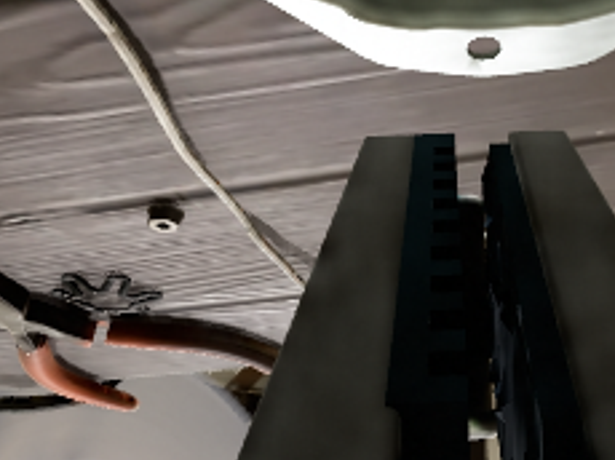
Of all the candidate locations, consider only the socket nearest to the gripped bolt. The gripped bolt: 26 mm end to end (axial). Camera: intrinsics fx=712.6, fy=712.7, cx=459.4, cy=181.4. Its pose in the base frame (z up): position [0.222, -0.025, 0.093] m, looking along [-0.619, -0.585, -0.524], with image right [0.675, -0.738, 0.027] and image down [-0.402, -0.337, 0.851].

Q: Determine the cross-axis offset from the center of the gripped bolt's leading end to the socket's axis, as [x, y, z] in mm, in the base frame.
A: [2.6, -1.8, 0.0]
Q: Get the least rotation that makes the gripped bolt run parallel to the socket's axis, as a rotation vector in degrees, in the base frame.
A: [-11, 11, 0]
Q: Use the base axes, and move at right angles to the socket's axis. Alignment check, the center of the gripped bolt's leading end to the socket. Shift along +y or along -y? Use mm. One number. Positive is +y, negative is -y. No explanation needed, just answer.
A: -2
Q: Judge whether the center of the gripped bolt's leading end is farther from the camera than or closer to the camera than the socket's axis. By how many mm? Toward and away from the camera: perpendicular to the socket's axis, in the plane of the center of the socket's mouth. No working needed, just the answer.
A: 1 mm farther
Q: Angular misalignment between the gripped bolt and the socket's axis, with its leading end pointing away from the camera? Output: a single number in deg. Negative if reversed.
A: -15
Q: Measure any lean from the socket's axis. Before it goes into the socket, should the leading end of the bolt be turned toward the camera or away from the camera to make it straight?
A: away
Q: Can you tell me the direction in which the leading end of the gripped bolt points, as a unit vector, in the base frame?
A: [0.19, 0.19, -0.96]
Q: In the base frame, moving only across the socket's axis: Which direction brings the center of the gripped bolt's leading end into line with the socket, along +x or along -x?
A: +x
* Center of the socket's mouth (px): (484, 48)
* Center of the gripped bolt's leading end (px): (465, 197)
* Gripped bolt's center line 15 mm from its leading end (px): (470, 330)
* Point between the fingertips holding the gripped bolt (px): (467, 240)
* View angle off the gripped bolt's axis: 75 degrees
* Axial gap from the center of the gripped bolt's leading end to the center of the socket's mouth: 22 mm
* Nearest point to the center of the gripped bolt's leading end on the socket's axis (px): (492, 194)
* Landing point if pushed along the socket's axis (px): (460, 52)
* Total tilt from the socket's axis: 15 degrees
